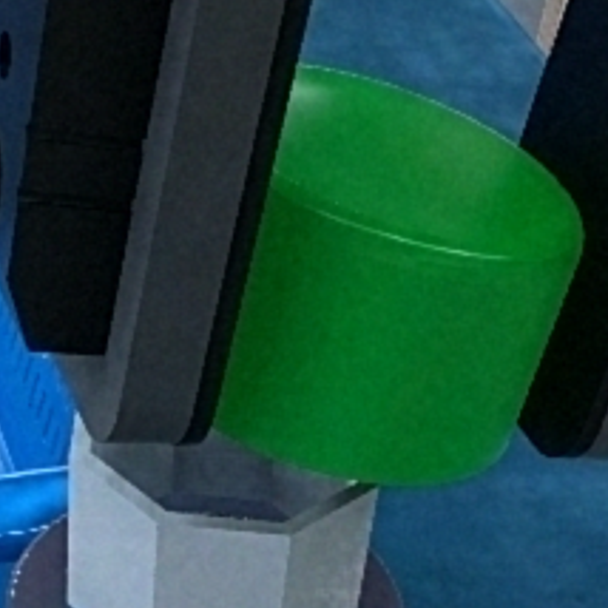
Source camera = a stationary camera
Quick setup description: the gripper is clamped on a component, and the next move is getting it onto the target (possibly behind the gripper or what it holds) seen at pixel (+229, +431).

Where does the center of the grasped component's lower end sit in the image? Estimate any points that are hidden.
[327, 372]
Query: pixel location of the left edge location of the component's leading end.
[131, 316]
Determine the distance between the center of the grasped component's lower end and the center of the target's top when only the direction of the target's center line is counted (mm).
6
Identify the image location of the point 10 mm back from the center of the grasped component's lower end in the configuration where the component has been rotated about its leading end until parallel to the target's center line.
[343, 265]
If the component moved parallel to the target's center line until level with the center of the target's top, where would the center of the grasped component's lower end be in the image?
[319, 426]
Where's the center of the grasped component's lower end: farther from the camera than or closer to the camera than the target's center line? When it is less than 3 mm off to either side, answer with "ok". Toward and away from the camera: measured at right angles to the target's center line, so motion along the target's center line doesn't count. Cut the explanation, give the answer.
ok
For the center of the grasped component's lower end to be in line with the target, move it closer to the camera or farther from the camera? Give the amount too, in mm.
2 mm closer
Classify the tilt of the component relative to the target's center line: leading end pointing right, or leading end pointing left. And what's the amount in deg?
8 degrees left
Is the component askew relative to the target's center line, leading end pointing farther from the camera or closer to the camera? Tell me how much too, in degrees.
8 degrees closer
